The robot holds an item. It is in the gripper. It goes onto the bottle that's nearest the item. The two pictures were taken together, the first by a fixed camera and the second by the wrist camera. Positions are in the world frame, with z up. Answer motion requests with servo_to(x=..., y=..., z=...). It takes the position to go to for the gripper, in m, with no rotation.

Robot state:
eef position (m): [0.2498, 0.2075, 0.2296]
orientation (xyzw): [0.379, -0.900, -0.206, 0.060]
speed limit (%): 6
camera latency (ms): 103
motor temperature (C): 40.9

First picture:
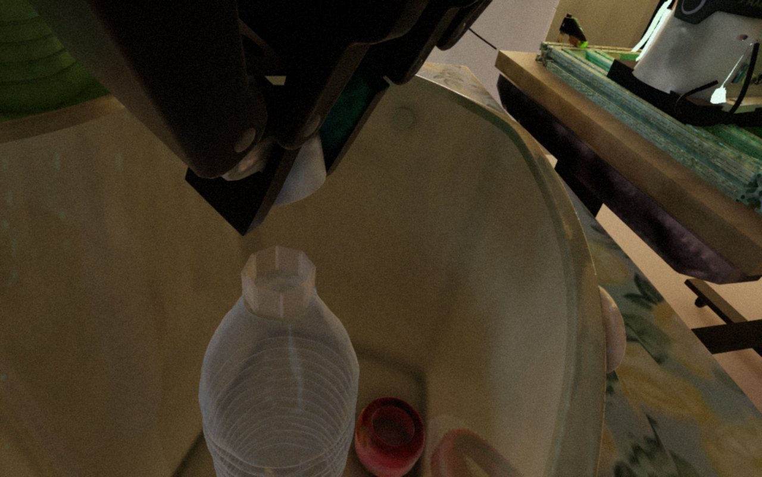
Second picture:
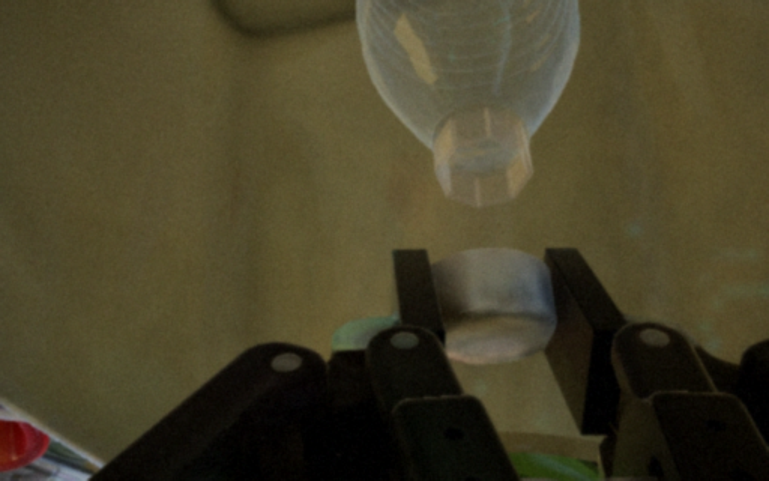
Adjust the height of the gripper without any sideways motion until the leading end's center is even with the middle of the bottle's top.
servo_to(x=0.2498, y=0.2075, z=0.1993)
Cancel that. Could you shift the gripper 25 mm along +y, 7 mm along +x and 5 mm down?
servo_to(x=0.2568, y=0.2325, z=0.2246)
